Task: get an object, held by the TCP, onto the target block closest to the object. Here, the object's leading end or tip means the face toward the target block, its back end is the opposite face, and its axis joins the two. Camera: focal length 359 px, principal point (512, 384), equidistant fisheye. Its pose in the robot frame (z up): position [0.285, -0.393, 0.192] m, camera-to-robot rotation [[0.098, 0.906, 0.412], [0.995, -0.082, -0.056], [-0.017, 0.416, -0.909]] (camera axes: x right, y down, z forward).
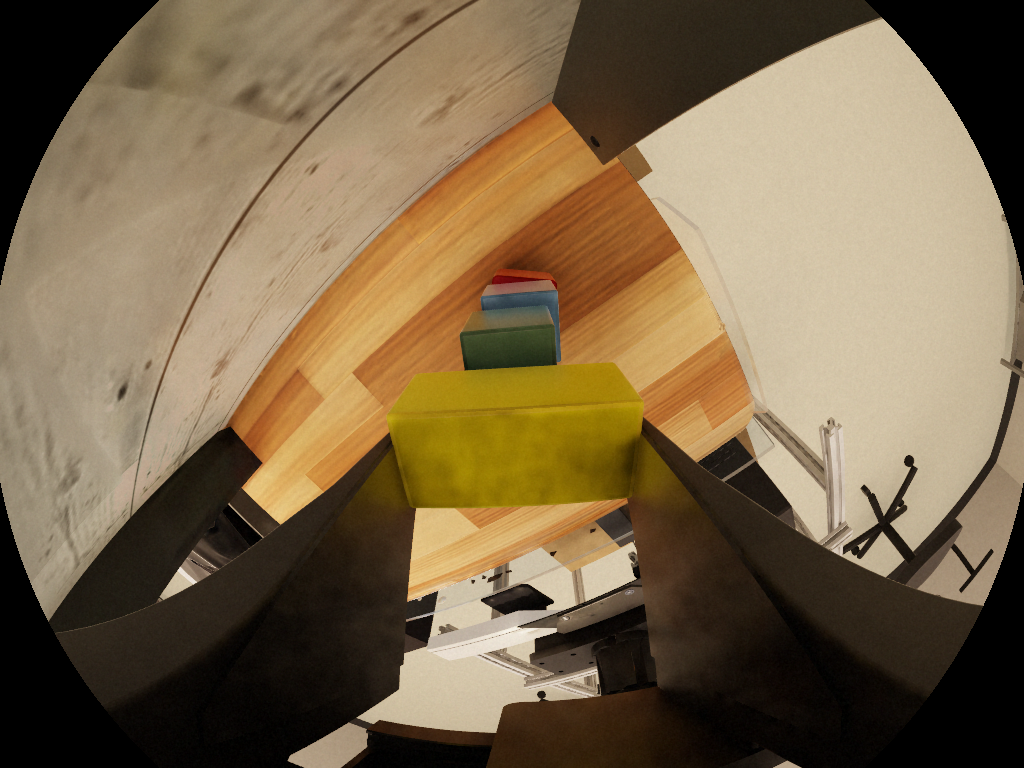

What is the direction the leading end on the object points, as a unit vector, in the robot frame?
[0.04, -0.01, -1.00]
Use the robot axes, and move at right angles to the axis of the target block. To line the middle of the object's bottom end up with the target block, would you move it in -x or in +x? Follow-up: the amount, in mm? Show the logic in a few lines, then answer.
Move right ≈ -2.2 mm, along [0.12, 0.99, 0.00]
Move away from the camera ≈ -9.4 mm, along [0.99, -0.12, 0.00]
x: -2.2 × 0.12 + -9.4 × 0.99 = -9.6 mm
So: -x, 9.6 mm
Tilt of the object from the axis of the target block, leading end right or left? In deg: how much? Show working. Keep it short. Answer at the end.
Leading end at (517, 410)
20 mm back along its center line: (517, 445)
If it were straight, that would be at (516, 447)
The difference has a component of 0.3 px right
At about 3.89 px/mm, that's 0.3 / 3.89 = 0.1 mm
Its back end leans asin(0.1 / 20) = 0° that way
So: 0°
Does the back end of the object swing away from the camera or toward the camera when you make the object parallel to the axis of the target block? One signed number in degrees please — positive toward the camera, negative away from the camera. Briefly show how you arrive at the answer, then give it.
Leading end at (517, 410)
20 mm back along its center line: (517, 445)
If it were straight, that would be at (516, 447)
The difference has a component of 2.8 px toward the camera
At about 3.19 px/mm, that's 2.8 / 3.19 = 0.9 mm
Its back end leans asin(0.9 / 20) = 3° that way, so its leading end points away from the camera
So: -3
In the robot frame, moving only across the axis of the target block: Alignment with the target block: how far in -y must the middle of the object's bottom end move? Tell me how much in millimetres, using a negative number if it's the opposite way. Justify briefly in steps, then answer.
Move right ≈ -2.2 mm, along [0.12, 0.99, 0.00]
Move away from the camera ≈ -9.4 mm, along [0.99, -0.12, 0.00]
y: -2.2 × 0.99 + -9.4 × -0.12 = -1.0 mm
So: +1.0
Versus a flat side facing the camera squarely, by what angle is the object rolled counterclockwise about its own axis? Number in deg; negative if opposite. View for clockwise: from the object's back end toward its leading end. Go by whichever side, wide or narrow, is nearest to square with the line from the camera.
+3
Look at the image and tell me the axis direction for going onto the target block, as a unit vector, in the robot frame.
[0.00, 0.00, -1.00]
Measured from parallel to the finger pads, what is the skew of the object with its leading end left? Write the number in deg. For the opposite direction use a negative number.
0
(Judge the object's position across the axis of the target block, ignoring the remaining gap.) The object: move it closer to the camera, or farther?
Closer
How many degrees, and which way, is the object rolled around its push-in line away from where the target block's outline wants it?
2° clockwise.
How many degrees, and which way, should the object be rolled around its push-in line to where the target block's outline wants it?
2° counterclockwise.
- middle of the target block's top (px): (511, 373)
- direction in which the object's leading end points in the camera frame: [0.01, -0.38, 0.93]
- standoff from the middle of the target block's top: 6.9 mm
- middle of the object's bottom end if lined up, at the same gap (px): (510, 382)
